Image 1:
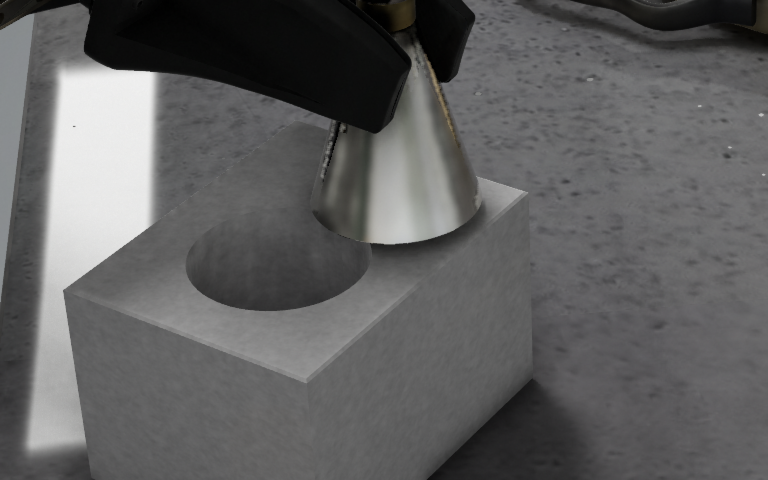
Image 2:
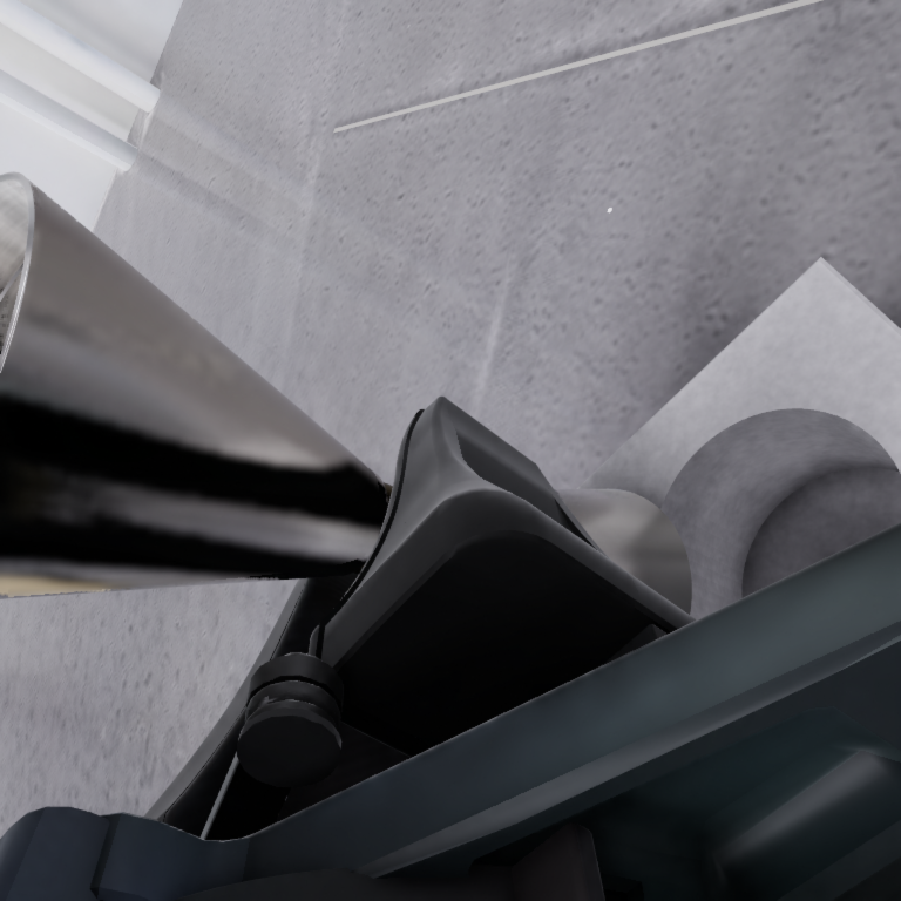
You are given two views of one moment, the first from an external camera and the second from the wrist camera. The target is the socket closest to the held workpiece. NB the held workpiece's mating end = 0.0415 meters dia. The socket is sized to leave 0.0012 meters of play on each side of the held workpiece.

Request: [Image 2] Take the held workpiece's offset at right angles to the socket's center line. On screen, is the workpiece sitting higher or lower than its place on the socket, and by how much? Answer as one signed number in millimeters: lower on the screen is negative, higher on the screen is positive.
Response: -22.3 mm

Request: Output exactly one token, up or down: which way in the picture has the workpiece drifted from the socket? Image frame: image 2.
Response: down

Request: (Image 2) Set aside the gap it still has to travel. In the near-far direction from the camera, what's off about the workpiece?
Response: It's too far from the camera.

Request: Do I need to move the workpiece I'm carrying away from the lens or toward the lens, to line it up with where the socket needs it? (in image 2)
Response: I need to move it toward the lens.

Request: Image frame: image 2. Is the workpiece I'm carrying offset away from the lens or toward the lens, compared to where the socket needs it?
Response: It's offset away from the lens.
